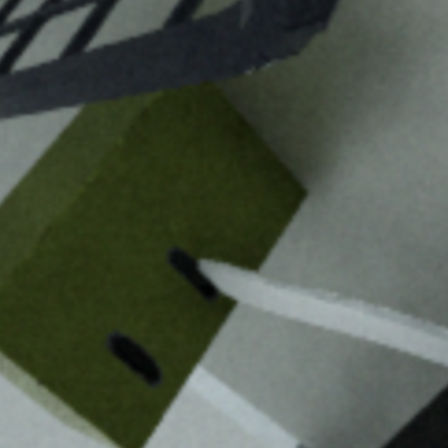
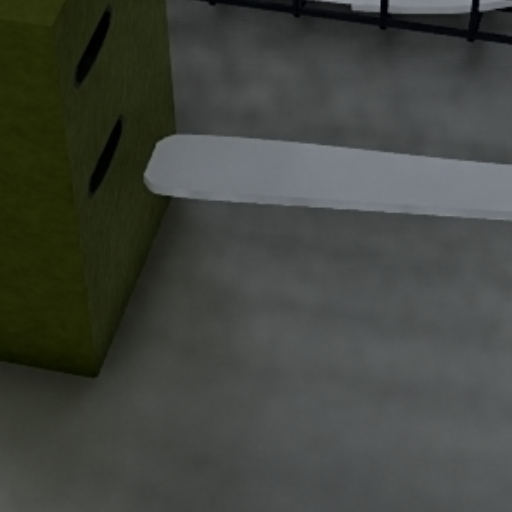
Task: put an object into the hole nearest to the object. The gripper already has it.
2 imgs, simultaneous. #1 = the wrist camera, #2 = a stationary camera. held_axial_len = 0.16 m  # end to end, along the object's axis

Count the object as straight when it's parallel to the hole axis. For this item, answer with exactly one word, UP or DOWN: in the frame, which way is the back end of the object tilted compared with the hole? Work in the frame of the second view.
UP
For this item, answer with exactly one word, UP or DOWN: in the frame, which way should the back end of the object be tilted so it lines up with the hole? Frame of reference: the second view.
DOWN
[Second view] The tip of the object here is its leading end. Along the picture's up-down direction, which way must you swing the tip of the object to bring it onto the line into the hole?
Upward
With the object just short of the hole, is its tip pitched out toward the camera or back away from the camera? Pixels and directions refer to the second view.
Back away from the camera
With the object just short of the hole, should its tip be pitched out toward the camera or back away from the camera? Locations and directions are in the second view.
Out toward the camera
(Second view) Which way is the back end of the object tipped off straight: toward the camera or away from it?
The back end is tipped toward the camera.
